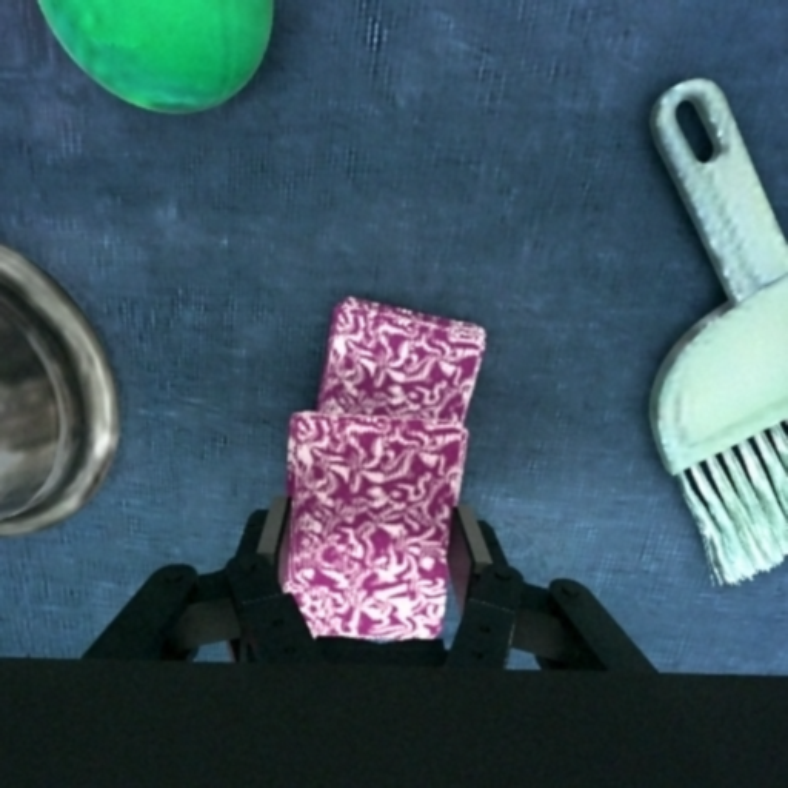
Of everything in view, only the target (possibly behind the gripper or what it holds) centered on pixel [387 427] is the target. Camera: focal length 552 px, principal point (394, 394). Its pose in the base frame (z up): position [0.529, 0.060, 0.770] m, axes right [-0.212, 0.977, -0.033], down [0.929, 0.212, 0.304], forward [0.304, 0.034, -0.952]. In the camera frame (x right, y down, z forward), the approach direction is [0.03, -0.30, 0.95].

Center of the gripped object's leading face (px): (369, 527)
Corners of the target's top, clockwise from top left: (335, 304), (486, 338), (432, 534), (298, 506)
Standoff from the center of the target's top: 28.6 mm
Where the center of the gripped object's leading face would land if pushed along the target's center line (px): (374, 490)
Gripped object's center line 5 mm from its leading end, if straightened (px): (368, 534)
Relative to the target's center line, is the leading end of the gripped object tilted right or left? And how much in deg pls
Left, 6°
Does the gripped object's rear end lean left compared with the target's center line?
No
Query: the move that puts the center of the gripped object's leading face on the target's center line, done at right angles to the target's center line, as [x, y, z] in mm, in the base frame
[-29.1, -0.9, 0.0]
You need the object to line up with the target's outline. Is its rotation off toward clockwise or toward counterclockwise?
It's off toward counterclockwise.
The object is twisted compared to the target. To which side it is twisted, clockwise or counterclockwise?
Counterclockwise
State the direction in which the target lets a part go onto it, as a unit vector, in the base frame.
[0.00, 0.00, -1.00]
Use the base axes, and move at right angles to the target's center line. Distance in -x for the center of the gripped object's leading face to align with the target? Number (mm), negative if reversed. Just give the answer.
29.1
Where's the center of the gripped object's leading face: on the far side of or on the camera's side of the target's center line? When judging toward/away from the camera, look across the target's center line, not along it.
Far side
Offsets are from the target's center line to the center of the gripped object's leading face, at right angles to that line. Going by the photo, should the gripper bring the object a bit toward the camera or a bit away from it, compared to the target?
A bit toward the camera, 29.1 mm.
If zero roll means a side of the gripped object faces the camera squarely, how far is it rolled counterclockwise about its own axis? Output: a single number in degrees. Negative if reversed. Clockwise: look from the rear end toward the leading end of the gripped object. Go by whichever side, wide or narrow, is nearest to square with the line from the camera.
-8
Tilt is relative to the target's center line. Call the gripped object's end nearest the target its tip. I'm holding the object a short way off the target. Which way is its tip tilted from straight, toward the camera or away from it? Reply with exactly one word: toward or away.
away
